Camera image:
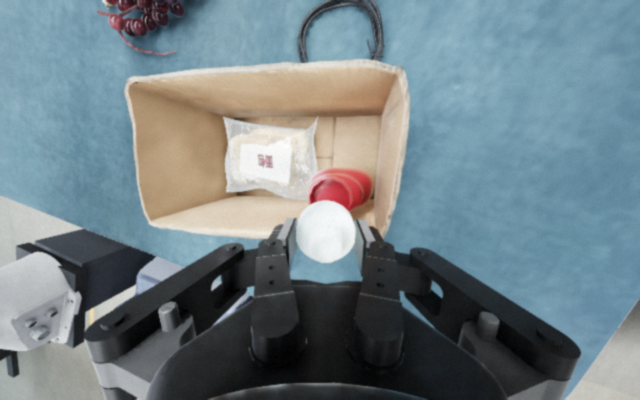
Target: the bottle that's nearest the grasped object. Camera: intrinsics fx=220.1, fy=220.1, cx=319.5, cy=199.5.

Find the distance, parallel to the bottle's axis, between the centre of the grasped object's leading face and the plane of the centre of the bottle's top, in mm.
Hard to tell when looking along the axis: probably 0 to 19 mm. A side view would help.

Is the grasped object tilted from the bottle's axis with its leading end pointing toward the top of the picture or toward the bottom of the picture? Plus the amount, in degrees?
4° up

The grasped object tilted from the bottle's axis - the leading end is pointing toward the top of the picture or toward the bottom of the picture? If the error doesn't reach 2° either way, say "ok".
Up
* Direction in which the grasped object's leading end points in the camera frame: [0.02, -0.25, 0.97]
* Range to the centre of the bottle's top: 17.6 cm

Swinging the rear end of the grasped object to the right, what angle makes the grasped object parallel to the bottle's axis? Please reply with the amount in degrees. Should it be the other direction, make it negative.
-11

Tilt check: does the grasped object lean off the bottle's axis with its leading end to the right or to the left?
Left
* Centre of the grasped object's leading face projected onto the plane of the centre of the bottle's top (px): (329, 221)
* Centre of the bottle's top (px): (329, 199)

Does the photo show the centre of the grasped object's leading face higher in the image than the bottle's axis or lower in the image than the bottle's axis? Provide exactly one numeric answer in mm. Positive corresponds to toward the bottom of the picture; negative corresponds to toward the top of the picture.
17.9
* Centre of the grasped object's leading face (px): (325, 227)
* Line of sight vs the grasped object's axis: 22°
